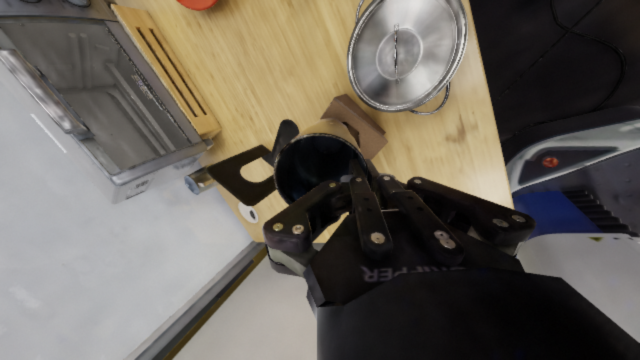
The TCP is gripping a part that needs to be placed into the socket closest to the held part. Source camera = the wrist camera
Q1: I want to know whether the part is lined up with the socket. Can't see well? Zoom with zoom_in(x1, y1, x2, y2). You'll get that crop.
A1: zoom_in(250, 60, 390, 200)
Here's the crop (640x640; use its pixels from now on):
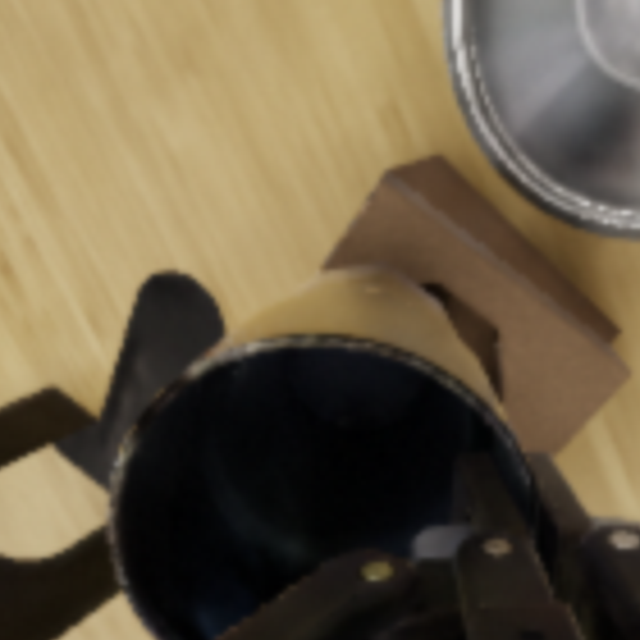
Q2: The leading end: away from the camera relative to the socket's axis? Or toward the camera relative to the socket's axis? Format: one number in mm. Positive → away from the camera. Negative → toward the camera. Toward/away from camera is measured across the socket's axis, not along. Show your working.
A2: Leading end at (363, 350), socket at (410, 379)
Gap along the axis ≈ 4.1 mm
Pushed straight in, it lands at (364, 346)
Its miss has a component of 29.7 px toward the camera
Scale that way ≈ 3.1 px/mm
Offset = 29.7 / 3.1 = 9.6 mm
So: -9.6
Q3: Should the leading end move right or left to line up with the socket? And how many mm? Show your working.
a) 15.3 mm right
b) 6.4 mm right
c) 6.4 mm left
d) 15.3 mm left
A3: Leading end at (363, 350), socket at (410, 379)
Gap along the axis ≈ 4.1 mm
Pushed straight in, it lands at (364, 346)
Its miss has a component of 48.4 px left
Scale that way ≈ 3.16 px/mm
Offset = 48.4 / 3.16 = 15.3 mm
So: a
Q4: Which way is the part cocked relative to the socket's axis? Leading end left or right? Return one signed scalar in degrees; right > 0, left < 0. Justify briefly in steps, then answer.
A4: Leading end at (363, 350)
50 mm back along its center line: (352, 403)
If it were straight, that would be at (354, 403)
The difference has a component of 1.9 px left
At about 3.86 px/mm, that's 1.9 / 3.86 = 0.5 mm
Its tail end leans asin(0.5 / 50) = 1° that way, so its leading end points right
So: 1
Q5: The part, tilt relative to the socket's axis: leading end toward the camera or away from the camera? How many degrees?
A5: 0°
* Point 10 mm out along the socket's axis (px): (410, 389)
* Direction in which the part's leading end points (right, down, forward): [0.10, -0.48, 0.87]
